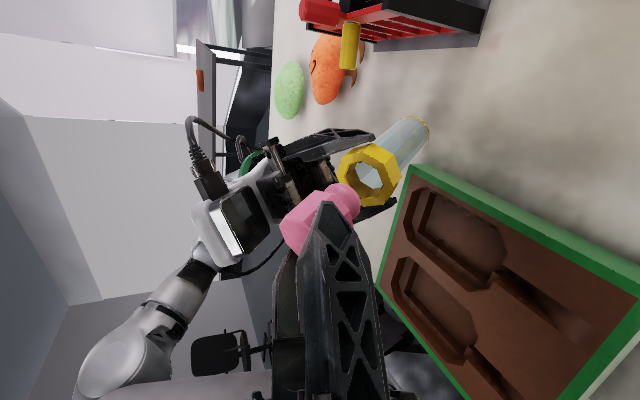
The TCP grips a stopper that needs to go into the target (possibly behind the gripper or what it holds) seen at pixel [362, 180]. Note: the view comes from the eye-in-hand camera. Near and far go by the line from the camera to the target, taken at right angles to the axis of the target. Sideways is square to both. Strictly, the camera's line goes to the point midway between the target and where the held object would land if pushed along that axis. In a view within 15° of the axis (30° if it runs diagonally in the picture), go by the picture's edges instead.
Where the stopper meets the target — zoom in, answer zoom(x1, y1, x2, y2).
zoom(290, 140, 420, 270)
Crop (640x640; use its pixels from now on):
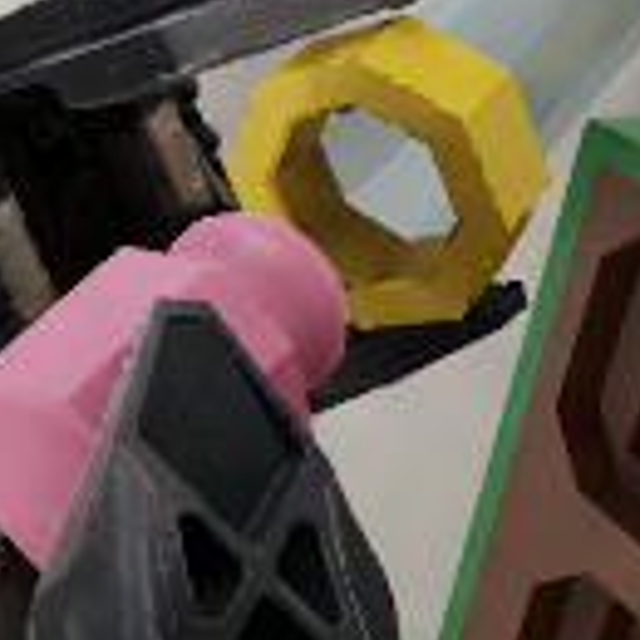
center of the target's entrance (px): (358, 201)
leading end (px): (275, 283)
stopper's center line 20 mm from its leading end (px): (167, 391)
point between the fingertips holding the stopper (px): (112, 383)
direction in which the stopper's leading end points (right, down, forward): [0.60, -0.55, 0.58]
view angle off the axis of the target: 39°
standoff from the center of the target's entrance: 22.0 mm
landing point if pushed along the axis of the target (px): (367, 195)
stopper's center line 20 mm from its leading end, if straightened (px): (175, 380)
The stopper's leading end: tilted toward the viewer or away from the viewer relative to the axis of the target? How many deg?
6° toward
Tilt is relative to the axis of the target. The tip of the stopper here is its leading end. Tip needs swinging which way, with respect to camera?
Away from the camera.
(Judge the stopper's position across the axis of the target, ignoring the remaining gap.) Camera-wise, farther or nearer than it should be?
Nearer
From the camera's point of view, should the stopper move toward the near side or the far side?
Toward the far side.
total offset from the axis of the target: 1.6 mm
